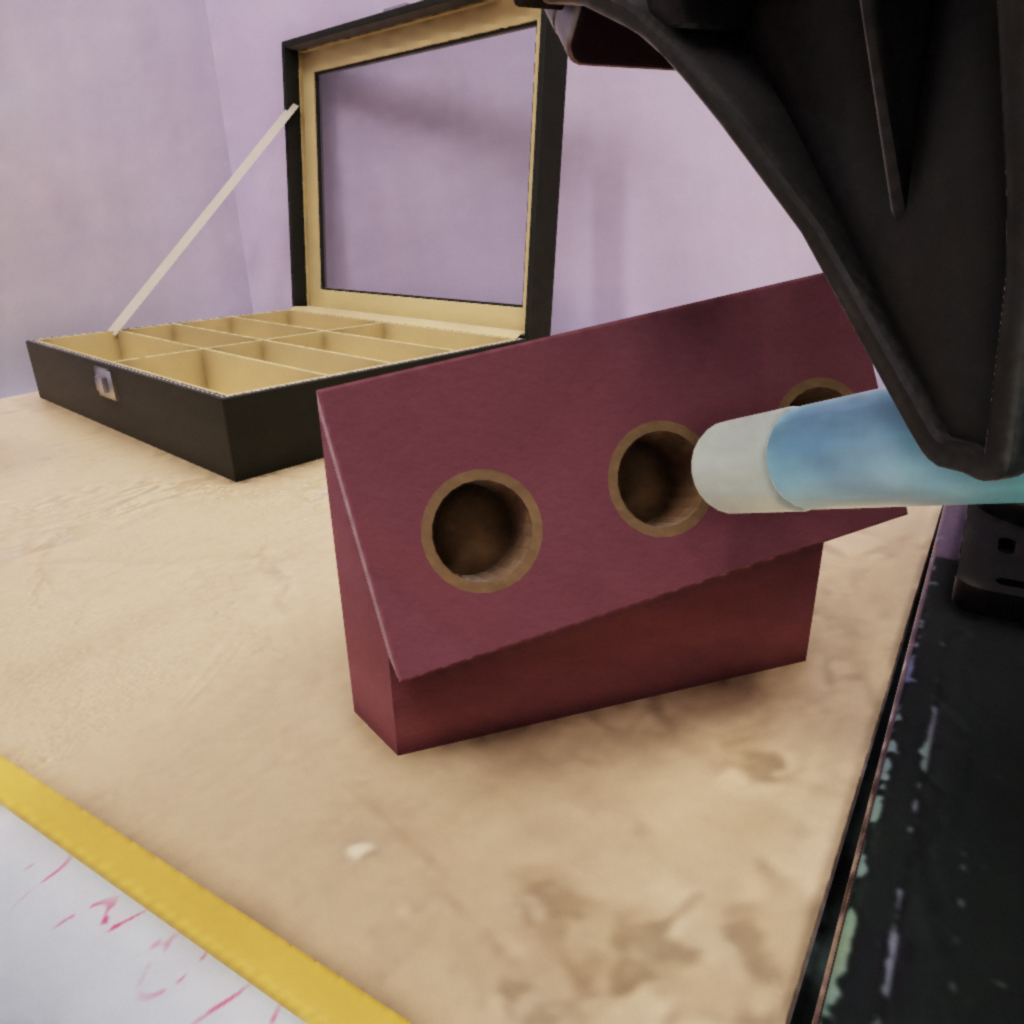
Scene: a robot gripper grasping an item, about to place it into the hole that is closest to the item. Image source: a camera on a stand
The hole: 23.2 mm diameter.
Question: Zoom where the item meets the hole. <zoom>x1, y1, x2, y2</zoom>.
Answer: <zoom>570, 250, 1010, 690</zoom>
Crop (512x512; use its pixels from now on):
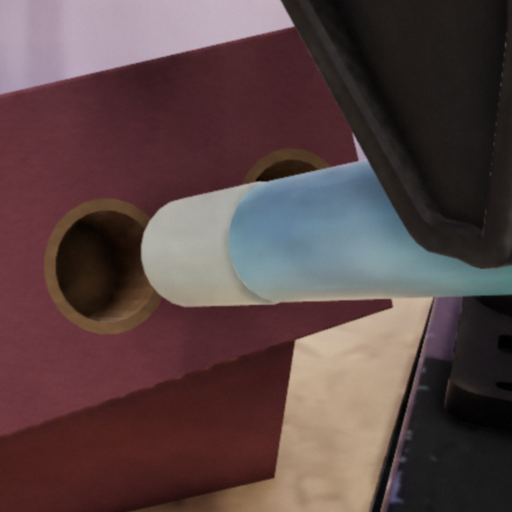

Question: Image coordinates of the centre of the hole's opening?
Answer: [107, 266]

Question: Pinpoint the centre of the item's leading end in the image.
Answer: [182, 253]

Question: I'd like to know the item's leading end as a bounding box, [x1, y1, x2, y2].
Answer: [137, 201, 225, 305]

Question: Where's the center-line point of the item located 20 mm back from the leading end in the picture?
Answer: [254, 244]

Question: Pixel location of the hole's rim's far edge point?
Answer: [158, 260]

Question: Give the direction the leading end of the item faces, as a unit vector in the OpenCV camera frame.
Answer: [-0.33, 0.02, 0.94]

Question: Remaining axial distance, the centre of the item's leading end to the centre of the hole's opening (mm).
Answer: 17.7 mm

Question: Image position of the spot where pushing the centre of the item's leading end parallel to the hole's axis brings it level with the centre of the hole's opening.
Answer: [139, 258]

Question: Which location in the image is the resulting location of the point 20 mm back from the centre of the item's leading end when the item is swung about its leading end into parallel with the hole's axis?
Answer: [244, 246]

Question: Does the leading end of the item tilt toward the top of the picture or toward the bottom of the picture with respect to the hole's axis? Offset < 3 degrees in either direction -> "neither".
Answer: neither

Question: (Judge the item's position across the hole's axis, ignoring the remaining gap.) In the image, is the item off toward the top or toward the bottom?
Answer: Top

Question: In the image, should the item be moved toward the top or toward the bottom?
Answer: Bottom

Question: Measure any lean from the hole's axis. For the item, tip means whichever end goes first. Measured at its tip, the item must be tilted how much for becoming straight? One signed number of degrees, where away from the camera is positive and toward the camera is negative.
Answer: +6°

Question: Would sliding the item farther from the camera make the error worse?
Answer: Yes

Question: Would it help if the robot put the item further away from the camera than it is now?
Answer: No
